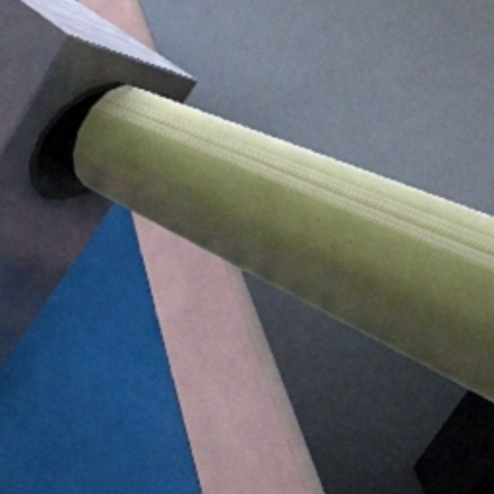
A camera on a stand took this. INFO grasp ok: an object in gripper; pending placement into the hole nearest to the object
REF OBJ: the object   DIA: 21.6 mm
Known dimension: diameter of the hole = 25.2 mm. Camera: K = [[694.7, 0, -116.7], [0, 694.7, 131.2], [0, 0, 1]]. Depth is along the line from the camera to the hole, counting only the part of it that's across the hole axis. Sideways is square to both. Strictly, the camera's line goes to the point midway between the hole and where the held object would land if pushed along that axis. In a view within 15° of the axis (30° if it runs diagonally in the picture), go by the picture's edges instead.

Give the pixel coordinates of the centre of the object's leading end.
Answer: (112, 137)
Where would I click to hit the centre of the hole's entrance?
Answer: (88, 144)
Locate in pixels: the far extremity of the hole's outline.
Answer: (115, 166)
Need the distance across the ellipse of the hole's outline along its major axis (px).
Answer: 128 px
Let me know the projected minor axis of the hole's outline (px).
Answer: 73 px
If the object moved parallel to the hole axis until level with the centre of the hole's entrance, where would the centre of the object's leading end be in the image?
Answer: (101, 128)
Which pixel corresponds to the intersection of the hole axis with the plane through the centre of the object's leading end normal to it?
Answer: (99, 153)
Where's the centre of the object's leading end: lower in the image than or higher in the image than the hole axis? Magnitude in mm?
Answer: Higher, 3.9 mm
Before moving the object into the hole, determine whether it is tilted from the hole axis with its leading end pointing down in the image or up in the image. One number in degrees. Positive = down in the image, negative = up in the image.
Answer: +14
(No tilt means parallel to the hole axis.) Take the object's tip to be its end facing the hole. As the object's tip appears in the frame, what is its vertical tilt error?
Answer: Tip tilted down
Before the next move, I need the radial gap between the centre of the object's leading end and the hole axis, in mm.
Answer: 3.9 mm
